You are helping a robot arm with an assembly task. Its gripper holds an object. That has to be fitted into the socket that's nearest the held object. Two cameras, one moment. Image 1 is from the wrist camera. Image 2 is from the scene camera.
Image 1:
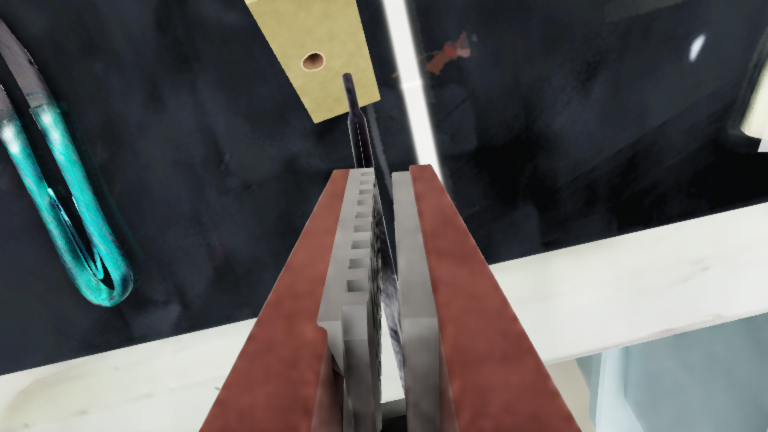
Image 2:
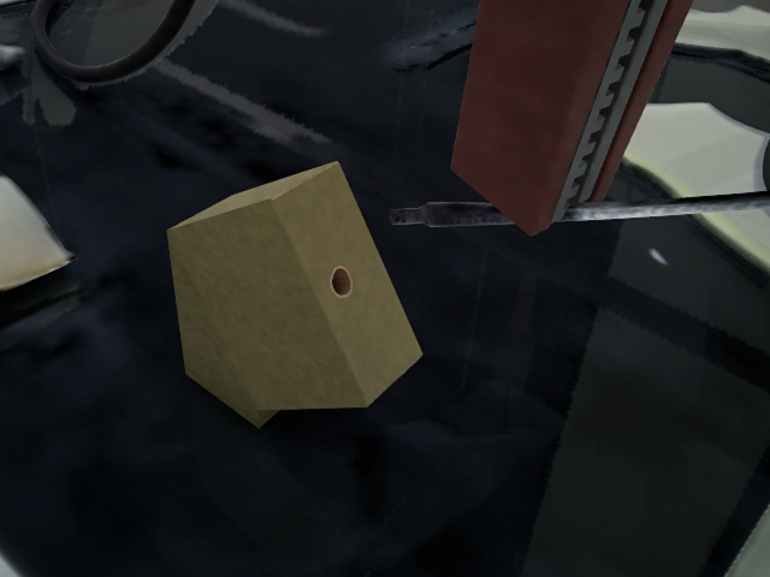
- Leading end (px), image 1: (346, 75)
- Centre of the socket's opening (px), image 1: (313, 61)
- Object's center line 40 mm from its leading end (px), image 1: (389, 266)
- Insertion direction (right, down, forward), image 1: [-0.31, -0.90, 0.32]
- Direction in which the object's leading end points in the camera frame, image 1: [-0.22, -0.95, 0.22]
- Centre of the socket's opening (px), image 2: (341, 281)
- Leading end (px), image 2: (391, 217)
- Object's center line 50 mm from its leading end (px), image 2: (628, 203)
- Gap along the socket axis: 13.6 mm
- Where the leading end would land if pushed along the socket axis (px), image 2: (342, 229)
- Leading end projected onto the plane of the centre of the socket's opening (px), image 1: (329, 25)
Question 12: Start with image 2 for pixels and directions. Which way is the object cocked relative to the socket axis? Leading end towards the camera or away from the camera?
Away
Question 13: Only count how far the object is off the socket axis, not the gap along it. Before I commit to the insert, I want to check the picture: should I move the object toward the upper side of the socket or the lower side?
Move it toward the lower side in the picture.
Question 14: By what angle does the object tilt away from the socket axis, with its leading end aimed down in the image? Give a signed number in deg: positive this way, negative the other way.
-7
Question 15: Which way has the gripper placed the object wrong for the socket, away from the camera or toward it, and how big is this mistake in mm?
Away from the camera, 3.4 mm.
